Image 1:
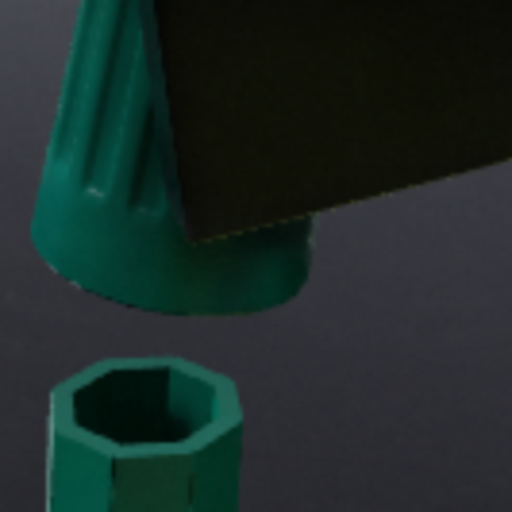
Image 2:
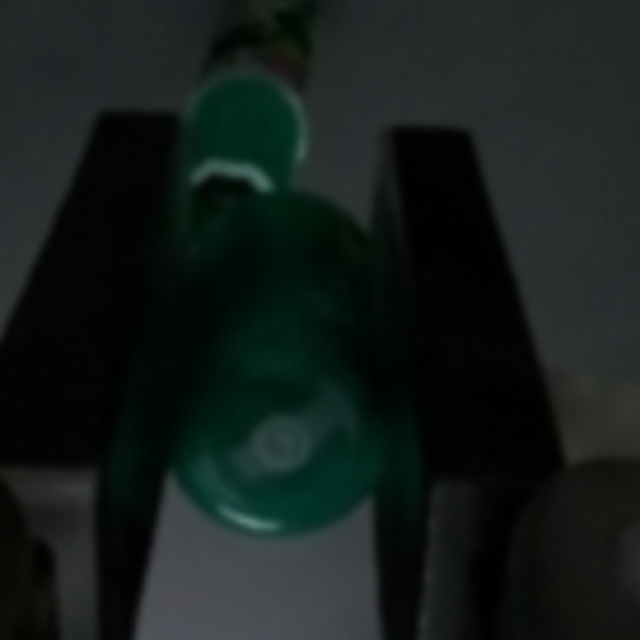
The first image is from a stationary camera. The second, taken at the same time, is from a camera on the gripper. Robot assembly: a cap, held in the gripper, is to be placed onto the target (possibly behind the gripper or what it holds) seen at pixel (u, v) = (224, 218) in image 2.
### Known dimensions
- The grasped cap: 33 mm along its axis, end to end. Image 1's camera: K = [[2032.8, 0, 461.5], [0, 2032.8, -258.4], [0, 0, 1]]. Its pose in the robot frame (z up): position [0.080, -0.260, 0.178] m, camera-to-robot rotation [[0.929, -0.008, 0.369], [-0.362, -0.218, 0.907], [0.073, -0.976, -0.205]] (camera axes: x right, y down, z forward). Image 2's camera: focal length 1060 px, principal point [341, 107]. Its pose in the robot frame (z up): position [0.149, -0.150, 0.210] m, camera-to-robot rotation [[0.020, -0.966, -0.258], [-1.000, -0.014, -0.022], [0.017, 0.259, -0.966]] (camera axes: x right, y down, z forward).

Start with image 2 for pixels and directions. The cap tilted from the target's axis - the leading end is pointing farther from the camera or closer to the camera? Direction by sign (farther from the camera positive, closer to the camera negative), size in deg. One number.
7.7

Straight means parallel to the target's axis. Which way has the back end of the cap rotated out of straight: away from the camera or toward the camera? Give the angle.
Toward the camera, 7.7°
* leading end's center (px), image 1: [172, 250]
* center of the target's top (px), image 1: [146, 404]
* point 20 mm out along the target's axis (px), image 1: [159, 119]
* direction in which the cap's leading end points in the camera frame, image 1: [-0.20, 0.96, 0.18]
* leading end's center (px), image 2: [284, 279]
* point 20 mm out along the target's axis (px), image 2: [204, 302]
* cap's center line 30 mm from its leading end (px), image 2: [281, 419]
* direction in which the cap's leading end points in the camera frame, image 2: [-0.05, -0.13, 0.99]
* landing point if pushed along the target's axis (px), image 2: [289, 223]
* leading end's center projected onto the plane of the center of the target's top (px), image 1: [162, 459]

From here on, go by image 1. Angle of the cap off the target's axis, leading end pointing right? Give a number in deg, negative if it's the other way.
-7.7
